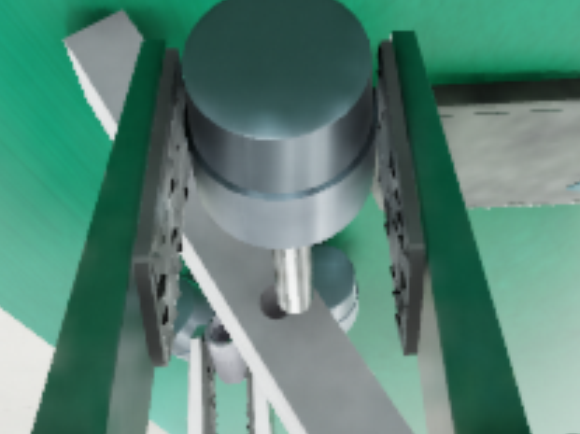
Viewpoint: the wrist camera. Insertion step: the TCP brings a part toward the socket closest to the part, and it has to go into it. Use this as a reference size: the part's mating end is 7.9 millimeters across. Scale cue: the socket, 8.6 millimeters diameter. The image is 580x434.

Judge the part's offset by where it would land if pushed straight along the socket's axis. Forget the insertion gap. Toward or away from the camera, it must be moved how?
Away from the camera
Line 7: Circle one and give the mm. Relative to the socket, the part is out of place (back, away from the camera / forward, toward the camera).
Forward, toward the camera, 5.6 mm
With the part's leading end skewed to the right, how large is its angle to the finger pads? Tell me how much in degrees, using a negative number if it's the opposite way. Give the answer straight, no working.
0
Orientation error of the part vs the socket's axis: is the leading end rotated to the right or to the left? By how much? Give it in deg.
left, 1°
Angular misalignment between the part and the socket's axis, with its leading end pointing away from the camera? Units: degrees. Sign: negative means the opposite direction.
0
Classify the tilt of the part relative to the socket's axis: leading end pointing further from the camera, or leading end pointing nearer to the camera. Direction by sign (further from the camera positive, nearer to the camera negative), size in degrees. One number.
0
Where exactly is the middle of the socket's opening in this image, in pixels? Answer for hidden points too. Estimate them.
(277, 301)
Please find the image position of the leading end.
(295, 296)
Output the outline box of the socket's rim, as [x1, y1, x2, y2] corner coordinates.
[259, 283, 295, 319]
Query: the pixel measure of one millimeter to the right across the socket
4.2
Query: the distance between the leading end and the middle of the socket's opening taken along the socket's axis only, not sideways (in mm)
15.0 mm
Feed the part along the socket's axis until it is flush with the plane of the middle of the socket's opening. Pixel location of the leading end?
(298, 321)
